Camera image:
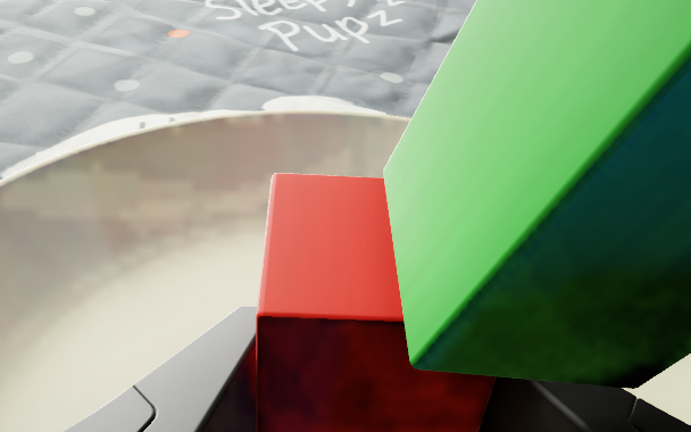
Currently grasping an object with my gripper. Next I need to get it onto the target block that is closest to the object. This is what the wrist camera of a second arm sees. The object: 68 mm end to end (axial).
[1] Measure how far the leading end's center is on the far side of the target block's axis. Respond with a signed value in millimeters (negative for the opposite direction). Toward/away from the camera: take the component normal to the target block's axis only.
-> -9.2
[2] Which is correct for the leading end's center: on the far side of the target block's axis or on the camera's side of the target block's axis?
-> Camera's side
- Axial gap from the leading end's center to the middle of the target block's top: 6.1 mm
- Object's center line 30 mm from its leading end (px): (665, 92)
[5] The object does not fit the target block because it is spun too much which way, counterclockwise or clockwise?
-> counterclockwise
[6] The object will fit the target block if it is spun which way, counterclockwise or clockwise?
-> clockwise
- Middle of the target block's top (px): (378, 237)
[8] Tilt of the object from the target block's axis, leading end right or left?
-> Left
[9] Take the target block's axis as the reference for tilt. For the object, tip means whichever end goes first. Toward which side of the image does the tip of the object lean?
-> Left
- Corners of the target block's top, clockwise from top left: (270, 167), (471, 177), (516, 327), (254, 316)
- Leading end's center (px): (500, 274)
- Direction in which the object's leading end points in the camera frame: [-0.30, 0.61, 0.73]
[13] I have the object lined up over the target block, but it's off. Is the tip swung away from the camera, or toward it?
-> Away from the camera.
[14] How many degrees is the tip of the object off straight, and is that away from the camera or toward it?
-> 9°, away from the camera
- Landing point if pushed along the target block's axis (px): (489, 309)
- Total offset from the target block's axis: 18.8 mm
